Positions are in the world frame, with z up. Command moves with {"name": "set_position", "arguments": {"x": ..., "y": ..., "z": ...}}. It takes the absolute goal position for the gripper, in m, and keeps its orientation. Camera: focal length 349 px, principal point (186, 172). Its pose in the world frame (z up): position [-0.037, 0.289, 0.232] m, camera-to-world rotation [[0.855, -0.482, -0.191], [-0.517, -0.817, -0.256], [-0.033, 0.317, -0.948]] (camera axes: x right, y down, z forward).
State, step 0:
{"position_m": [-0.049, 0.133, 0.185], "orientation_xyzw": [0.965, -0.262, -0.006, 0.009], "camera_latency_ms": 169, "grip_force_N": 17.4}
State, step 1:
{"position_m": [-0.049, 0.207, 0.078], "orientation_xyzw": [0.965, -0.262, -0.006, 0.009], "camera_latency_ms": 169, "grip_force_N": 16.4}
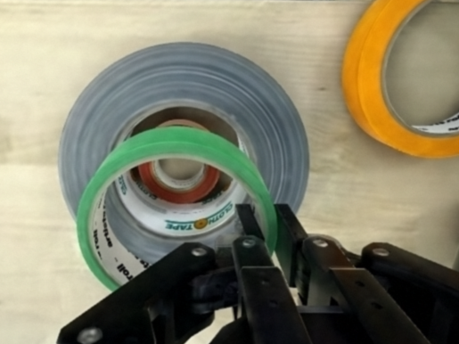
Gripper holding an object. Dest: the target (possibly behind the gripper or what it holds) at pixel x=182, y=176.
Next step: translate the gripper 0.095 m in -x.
{"name": "set_position", "arguments": {"x": -0.144, "y": 0.207, "z": 0.078}}

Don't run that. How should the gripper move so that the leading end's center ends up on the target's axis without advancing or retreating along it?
{"name": "set_position", "arguments": {"x": -0.041, "y": 0.217, "z": 0.078}}
